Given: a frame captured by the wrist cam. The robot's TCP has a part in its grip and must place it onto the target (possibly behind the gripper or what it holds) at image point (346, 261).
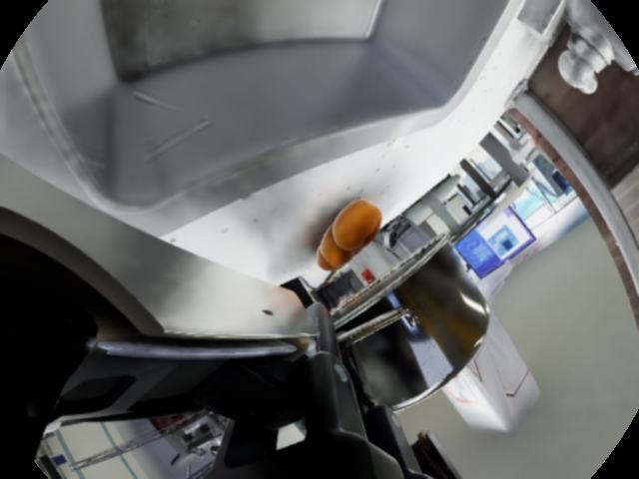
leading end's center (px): (367, 289)
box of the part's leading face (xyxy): [284, 229, 450, 348]
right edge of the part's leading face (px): (442, 231)
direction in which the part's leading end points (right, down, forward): [-0.57, -0.80, 0.22]
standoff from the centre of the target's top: 24.2 mm
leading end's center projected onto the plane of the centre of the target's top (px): (346, 261)
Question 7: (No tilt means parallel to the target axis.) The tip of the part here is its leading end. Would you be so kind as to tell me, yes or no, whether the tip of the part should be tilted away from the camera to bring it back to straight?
Yes
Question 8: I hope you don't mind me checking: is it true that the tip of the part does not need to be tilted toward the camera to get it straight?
Yes
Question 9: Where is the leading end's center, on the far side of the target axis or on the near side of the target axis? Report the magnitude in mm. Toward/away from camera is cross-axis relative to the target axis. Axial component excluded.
Can't tell exactly from this view: probably between 7.0 mm to the near side and 12.0 mm to the far side. A closer look or another angle would help.
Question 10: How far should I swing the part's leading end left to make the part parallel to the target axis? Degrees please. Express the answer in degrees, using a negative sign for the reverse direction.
2
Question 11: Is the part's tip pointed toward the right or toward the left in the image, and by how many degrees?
Toward the right, 2°
